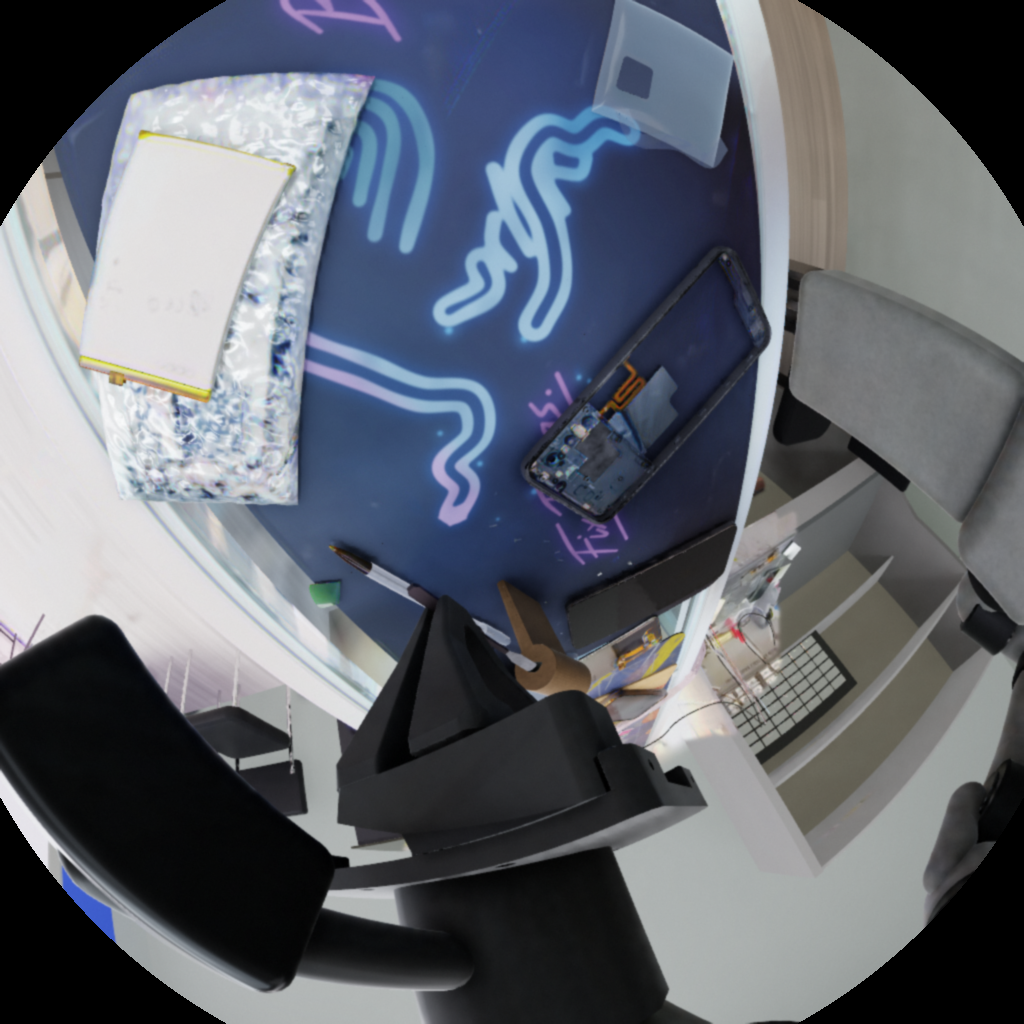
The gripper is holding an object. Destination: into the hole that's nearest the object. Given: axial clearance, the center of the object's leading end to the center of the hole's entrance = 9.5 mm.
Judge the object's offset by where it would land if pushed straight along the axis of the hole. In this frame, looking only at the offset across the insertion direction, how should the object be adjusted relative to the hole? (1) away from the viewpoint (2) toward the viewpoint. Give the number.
1

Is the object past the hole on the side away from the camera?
No

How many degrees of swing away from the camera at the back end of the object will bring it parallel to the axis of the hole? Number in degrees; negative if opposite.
-1

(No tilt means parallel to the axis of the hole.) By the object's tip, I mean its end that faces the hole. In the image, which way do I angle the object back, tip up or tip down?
Tip up

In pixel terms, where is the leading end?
[533, 668]

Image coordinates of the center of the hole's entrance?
[534, 667]

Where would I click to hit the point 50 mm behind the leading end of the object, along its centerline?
[474, 631]

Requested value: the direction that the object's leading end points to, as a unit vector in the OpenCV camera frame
[0.53, 0.59, 0.61]

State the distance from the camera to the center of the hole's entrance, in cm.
22.2 cm

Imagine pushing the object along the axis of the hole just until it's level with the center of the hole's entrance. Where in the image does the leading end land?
[542, 671]
